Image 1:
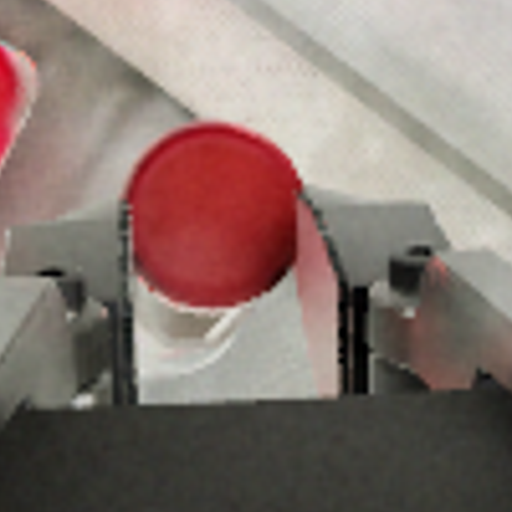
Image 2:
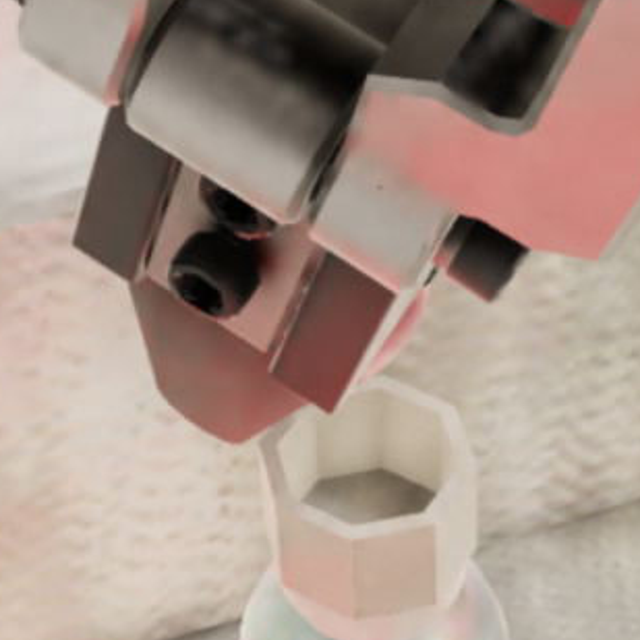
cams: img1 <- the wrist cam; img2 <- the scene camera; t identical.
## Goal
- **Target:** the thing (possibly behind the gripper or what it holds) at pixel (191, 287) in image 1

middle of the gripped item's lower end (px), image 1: (209, 223)
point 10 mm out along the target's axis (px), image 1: (203, 284)
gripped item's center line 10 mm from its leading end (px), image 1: (212, 216)
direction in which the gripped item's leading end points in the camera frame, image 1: [0.04, 0.22, 0.97]
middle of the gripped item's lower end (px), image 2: (285, 294)
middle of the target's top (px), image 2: (367, 454)
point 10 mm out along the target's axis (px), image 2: (365, 367)
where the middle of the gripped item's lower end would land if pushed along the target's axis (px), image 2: (292, 417)
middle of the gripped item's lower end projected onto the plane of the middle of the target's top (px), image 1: (192, 231)

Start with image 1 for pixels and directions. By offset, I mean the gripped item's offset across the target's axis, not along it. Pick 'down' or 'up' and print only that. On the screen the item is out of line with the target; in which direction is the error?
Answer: up

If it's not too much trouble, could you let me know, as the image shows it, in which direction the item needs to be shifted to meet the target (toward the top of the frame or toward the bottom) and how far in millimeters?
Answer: Toward the bottom of the frame, 7.4 mm

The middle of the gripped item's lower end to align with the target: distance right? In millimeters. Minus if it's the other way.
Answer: -0.2

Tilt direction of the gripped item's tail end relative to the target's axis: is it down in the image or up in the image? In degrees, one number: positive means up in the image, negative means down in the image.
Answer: 1.0

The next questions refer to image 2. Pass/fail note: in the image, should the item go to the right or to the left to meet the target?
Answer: To the right
